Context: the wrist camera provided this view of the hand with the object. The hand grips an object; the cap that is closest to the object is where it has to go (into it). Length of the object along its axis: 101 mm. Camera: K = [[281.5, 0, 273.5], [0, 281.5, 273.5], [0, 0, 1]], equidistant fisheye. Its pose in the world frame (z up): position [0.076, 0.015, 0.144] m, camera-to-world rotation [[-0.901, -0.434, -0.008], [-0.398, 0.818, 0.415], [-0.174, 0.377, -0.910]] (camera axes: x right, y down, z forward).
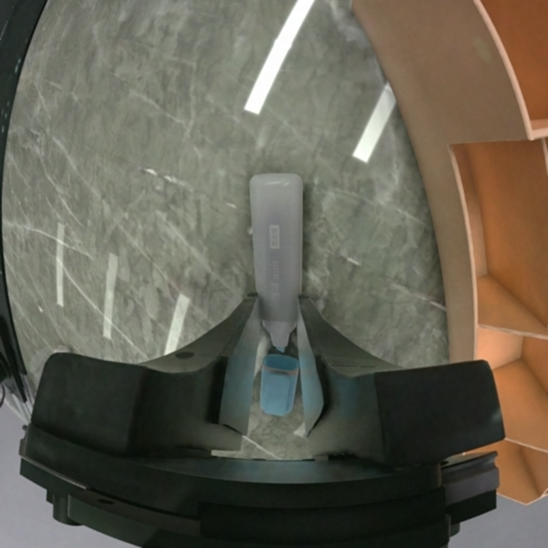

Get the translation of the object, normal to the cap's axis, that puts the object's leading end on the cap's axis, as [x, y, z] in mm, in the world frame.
[-0.1, 0.0, -2.4]
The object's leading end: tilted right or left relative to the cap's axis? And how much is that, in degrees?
5 degrees right
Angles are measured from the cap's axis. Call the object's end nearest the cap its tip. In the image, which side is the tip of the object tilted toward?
Right
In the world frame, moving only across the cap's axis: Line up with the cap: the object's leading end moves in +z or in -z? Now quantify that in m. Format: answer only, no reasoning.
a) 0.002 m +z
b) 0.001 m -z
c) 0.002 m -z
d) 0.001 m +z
c
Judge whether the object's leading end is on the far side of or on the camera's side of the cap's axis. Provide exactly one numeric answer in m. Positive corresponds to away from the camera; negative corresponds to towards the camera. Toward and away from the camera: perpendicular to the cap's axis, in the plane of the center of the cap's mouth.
-0.002
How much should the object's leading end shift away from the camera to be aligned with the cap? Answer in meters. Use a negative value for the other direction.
0.002
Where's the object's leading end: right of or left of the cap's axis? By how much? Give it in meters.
0.000 m
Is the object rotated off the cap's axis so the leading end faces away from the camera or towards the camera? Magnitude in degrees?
5 degrees away
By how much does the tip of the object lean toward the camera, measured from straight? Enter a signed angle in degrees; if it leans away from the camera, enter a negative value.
-5°
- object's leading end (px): (281, 351)
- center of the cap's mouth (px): (281, 362)
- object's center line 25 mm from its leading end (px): (281, 318)
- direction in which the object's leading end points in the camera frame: [0.03, 0.89, 0.46]
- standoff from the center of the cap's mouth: 0.011 m
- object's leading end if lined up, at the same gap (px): (282, 348)
